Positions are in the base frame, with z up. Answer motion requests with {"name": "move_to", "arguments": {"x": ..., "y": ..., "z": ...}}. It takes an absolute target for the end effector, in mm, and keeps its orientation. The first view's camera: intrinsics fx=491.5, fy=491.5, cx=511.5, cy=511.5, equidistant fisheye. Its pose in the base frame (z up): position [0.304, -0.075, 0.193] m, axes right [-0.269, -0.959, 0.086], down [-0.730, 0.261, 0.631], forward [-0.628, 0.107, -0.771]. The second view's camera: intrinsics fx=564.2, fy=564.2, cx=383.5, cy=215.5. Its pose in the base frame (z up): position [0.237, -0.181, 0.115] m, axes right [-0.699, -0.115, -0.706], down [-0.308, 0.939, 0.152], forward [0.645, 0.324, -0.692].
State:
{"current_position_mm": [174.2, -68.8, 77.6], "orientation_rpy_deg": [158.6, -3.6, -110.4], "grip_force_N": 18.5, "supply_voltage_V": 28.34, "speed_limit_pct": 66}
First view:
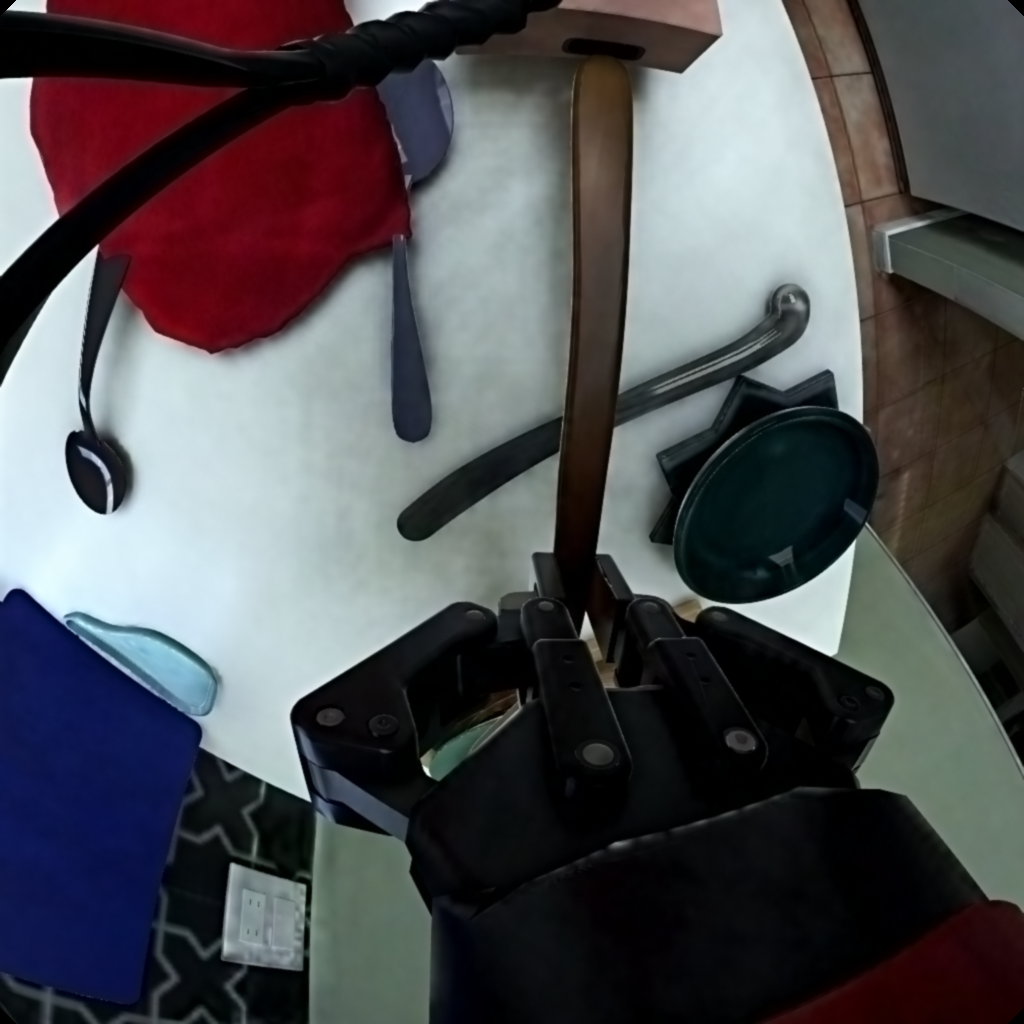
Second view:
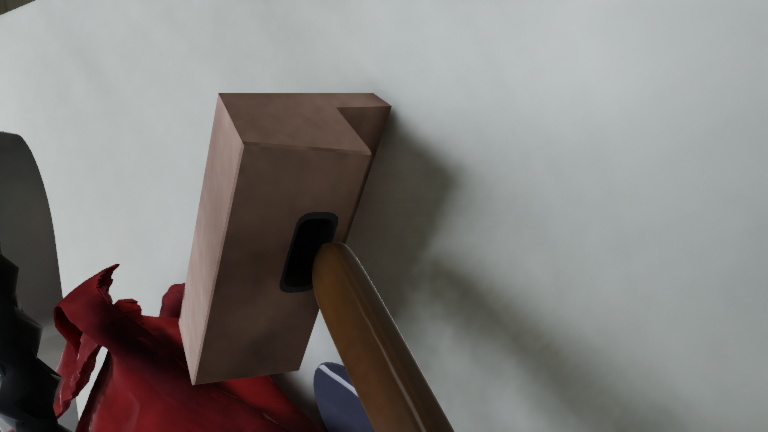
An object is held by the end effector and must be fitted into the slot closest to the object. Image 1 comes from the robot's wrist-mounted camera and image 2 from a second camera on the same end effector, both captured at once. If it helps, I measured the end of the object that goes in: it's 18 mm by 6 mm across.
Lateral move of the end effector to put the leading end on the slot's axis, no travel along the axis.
{"name": "move_to", "arguments": {"x": 175.4, "y": -68.3, "z": 80.9}}
